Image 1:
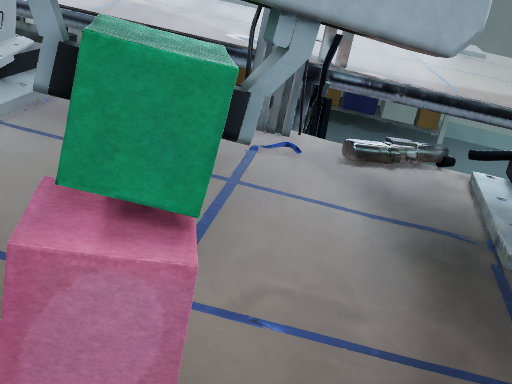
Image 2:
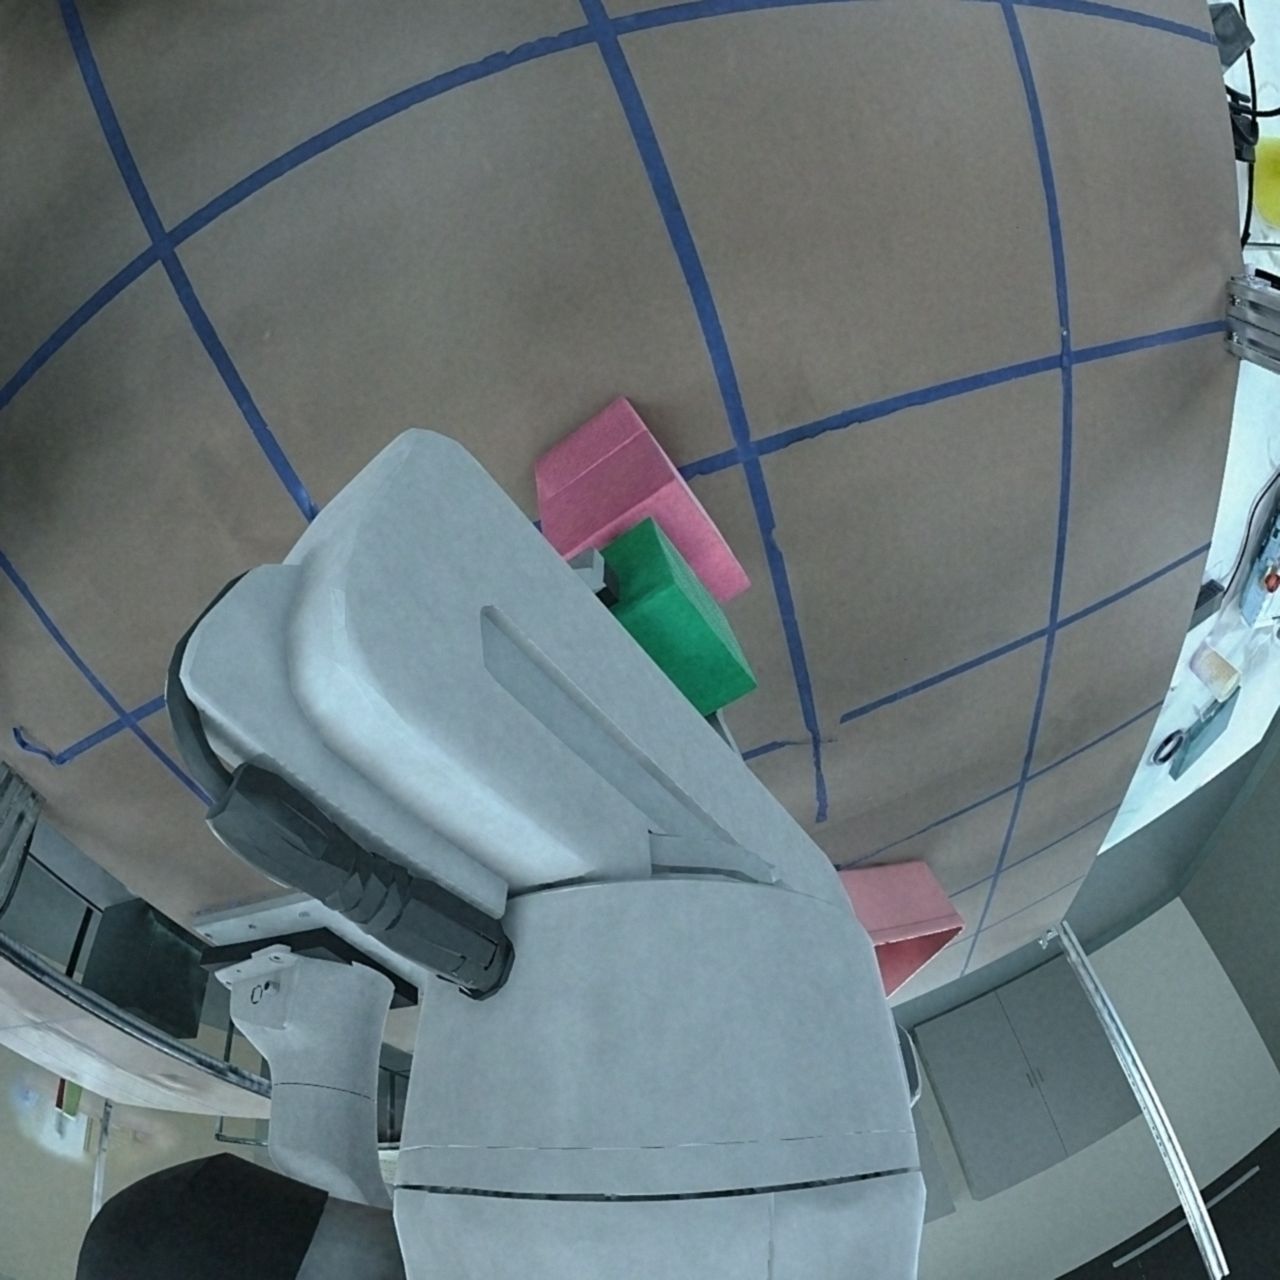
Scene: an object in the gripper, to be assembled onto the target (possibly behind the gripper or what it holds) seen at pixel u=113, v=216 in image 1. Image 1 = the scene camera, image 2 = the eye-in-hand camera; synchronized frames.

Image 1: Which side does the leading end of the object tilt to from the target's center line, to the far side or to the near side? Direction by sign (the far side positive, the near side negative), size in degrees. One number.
-1

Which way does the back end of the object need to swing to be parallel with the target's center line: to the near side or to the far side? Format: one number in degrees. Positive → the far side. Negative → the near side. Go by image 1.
-1

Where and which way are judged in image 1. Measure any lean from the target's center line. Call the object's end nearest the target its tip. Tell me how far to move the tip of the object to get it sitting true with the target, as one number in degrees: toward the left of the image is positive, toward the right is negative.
-6°

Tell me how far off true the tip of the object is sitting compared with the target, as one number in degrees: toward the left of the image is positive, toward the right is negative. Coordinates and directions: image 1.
6°

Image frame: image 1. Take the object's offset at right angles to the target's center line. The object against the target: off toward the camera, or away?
away

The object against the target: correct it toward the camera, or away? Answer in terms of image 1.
toward the camera

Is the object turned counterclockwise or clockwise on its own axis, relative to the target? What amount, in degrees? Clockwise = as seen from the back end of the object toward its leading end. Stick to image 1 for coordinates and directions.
1° counterclockwise
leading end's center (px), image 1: (132, 175)
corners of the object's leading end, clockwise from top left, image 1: (73, 138), (193, 168), (199, 219), (54, 184)
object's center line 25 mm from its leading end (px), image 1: (150, 108)
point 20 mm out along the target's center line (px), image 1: (121, 161)
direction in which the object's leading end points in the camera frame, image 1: [-0.30, 0.91, 0.30]
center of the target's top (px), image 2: (652, 578)
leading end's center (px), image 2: (629, 602)
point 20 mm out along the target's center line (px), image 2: (662, 606)
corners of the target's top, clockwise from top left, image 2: (543, 570), (678, 477), (753, 586), (631, 663)
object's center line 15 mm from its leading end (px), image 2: (633, 623)
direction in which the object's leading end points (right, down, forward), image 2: [-0.09, -0.53, 0.84]
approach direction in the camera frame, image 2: [-0.16, -0.59, 0.79]
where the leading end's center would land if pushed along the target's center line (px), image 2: (625, 585)
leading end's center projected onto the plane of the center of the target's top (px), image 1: (127, 206)

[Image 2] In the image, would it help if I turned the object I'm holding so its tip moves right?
No

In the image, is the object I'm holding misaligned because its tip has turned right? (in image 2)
Yes
